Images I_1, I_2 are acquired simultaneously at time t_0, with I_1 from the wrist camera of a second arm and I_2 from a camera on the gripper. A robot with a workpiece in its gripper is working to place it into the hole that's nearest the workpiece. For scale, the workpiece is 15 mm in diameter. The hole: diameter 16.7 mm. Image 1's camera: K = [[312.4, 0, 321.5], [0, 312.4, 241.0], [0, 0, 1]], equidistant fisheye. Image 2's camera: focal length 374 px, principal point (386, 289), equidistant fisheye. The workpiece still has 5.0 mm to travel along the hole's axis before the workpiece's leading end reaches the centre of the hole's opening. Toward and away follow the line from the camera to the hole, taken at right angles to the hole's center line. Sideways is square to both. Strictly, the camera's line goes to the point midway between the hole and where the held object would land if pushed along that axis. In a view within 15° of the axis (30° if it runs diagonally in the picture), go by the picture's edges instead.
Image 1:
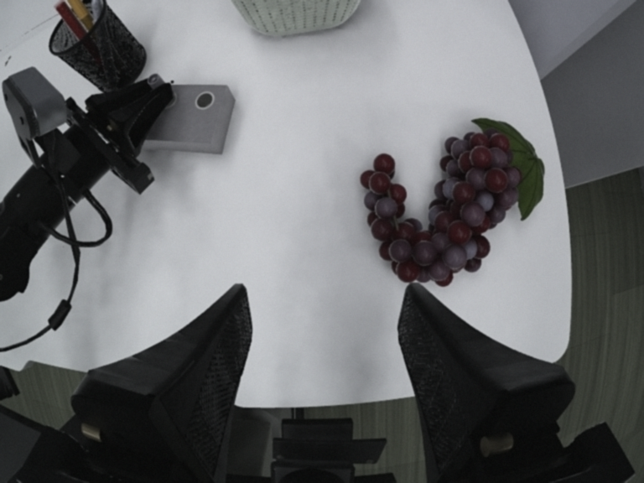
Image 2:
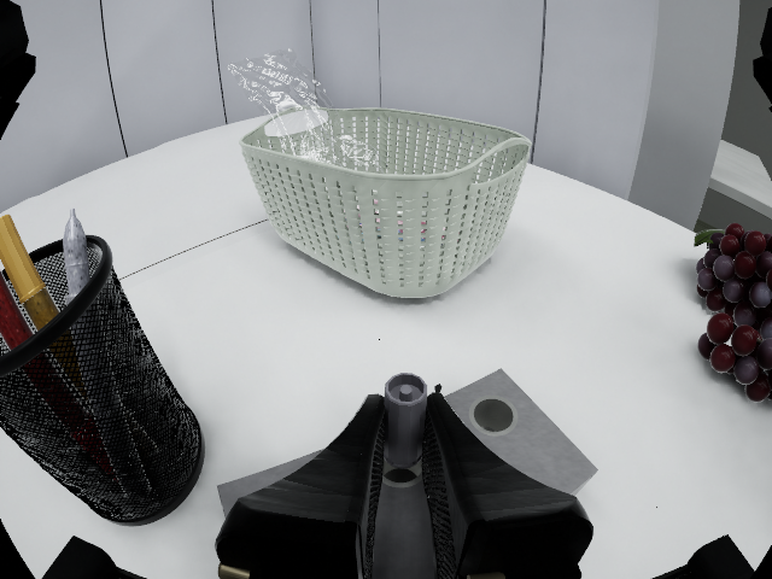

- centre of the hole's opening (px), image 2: (400, 462)
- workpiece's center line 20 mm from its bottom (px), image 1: (160, 87)
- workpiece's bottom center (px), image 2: (402, 451)
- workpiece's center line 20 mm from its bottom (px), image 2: (404, 420)
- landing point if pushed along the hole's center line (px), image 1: (169, 98)
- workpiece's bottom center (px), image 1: (167, 96)
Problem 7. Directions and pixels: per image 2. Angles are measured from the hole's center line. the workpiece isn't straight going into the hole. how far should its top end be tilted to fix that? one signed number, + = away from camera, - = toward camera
-2°
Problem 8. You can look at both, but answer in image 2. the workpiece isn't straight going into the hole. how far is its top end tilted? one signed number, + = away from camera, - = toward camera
+2°
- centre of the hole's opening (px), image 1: (168, 99)
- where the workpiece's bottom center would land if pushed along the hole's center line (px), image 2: (402, 457)
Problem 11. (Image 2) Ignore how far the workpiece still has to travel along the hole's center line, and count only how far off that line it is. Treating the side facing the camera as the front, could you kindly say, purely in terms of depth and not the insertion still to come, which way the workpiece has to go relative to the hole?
Toward the front
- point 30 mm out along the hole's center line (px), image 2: (401, 418)
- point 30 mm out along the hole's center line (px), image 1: (155, 86)
